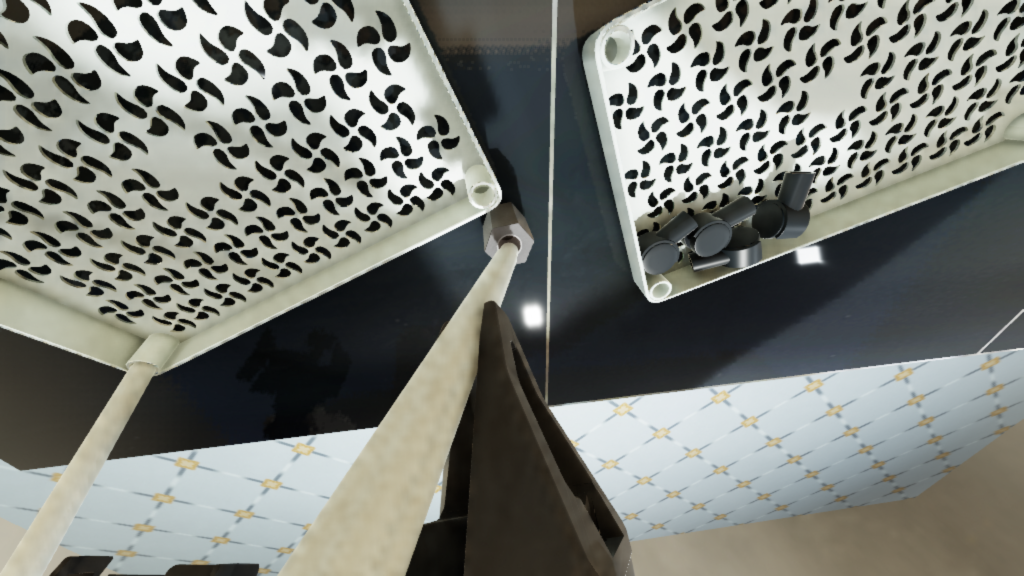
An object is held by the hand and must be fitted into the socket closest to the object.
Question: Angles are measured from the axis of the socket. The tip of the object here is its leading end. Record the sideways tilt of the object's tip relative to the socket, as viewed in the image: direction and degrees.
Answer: Right, 10°

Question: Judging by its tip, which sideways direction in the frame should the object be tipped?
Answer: Left

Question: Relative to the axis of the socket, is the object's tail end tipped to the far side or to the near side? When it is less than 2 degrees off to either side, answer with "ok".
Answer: Near side

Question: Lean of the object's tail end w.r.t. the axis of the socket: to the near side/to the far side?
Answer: Near side

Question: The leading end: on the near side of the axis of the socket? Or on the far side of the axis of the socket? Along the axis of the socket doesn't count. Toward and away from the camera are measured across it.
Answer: Far side

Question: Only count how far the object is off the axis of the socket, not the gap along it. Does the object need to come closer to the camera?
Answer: Yes.
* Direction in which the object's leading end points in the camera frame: [0.11, -0.35, 0.93]
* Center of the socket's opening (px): (509, 246)
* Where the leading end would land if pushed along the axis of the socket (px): (508, 248)
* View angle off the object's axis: 16 degrees
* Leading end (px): (509, 251)
